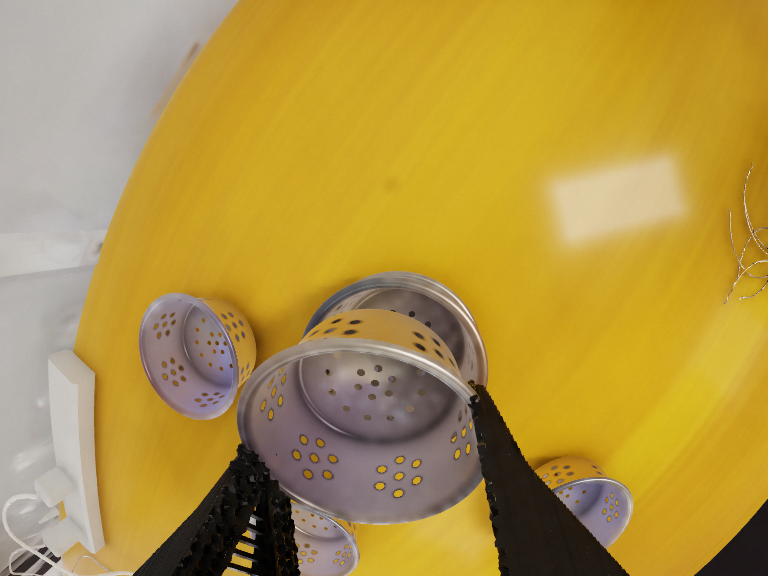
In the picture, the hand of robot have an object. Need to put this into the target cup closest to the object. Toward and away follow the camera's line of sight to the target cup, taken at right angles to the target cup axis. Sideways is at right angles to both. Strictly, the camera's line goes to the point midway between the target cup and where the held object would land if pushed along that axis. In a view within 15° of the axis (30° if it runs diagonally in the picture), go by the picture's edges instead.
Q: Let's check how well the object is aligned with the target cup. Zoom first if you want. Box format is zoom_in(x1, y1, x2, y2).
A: zoom_in(180, 170, 550, 540)
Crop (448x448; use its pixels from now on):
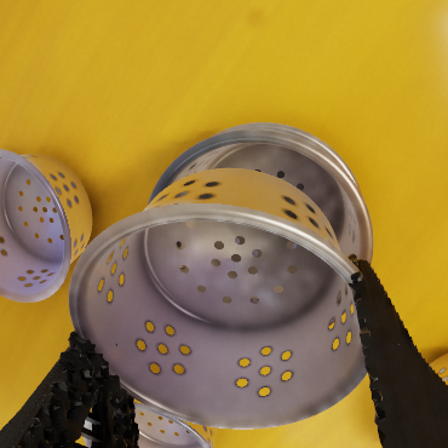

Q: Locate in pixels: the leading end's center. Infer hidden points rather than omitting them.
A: [236, 257]

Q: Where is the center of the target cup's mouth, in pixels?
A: [254, 249]

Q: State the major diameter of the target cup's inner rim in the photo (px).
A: 213 px

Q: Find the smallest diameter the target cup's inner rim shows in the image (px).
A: 196 px

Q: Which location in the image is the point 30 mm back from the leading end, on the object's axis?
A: [221, 327]

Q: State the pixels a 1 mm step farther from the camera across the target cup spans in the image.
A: 2.9

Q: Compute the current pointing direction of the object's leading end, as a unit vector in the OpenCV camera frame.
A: [0.10, -0.35, 0.93]

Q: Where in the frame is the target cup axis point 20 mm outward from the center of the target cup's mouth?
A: [243, 275]

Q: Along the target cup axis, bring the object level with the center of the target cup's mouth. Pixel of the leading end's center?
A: [241, 246]

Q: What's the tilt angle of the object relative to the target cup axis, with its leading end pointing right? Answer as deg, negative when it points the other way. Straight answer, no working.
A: -8

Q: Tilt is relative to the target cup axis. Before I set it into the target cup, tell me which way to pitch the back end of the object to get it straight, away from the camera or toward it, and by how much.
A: Toward the camera by 11°

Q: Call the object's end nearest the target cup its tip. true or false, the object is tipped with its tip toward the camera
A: true

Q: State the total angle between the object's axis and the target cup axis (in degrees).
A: 14°
